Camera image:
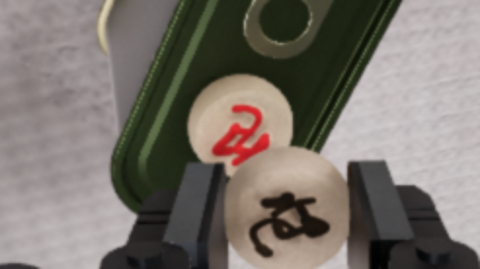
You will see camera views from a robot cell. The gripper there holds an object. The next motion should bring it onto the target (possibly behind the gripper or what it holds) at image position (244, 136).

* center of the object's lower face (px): (286, 196)
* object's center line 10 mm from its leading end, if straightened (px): (299, 226)

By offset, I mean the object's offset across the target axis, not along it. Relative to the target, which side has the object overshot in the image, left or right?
Right
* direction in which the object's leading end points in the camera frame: [-0.02, -0.49, 0.87]
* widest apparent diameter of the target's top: 101 px
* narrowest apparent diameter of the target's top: 85 px
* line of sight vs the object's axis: 33°
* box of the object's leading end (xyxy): [226, 143, 347, 245]
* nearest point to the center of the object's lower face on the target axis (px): (277, 226)

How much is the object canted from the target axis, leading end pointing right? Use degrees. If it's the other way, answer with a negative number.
11
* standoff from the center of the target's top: 35.4 mm

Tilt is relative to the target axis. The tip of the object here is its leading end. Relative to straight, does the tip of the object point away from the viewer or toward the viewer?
away
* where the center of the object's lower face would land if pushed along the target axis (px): (251, 110)

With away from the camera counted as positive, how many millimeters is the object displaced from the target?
-6.0 mm
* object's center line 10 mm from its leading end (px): (287, 226)
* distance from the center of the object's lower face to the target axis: 7.1 mm
